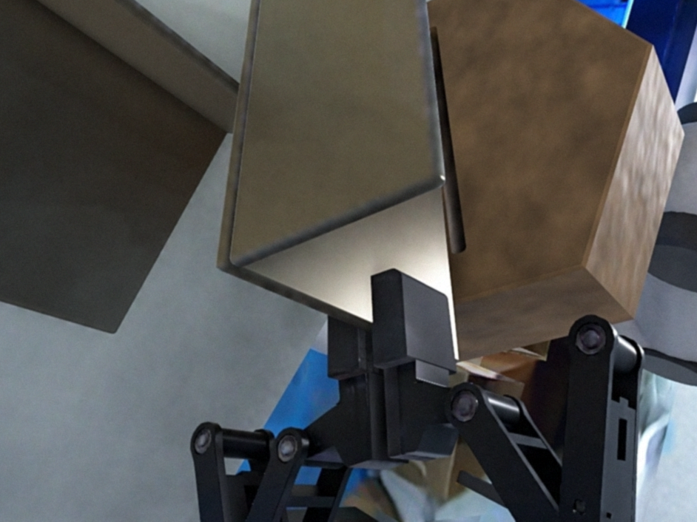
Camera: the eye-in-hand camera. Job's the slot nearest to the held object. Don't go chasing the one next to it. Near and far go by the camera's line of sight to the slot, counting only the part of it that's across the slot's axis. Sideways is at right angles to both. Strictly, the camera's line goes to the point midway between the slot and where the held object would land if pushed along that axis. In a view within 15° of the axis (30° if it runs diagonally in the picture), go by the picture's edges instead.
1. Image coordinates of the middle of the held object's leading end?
(440, 216)
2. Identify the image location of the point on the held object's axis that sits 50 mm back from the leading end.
(316, 124)
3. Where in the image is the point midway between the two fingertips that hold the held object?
(387, 282)
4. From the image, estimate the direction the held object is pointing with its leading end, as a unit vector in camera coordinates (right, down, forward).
[0.52, 0.45, 0.73]
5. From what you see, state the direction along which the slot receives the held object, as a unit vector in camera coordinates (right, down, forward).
[0.47, 0.43, 0.77]
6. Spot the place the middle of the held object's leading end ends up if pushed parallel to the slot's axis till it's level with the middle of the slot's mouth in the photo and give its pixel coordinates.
(443, 219)
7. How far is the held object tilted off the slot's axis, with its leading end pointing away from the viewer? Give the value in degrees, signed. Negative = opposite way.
-4
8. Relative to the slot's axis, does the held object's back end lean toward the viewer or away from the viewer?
away
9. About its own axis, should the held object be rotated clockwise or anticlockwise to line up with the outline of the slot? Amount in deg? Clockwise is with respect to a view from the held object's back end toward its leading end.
0 degrees
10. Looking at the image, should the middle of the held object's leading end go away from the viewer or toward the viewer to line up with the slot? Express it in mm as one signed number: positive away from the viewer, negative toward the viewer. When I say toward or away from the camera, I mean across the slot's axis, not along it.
23
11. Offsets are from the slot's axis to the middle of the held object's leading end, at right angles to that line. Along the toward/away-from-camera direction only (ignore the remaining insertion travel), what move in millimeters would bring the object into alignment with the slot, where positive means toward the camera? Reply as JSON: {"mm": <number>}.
{"mm": -23}
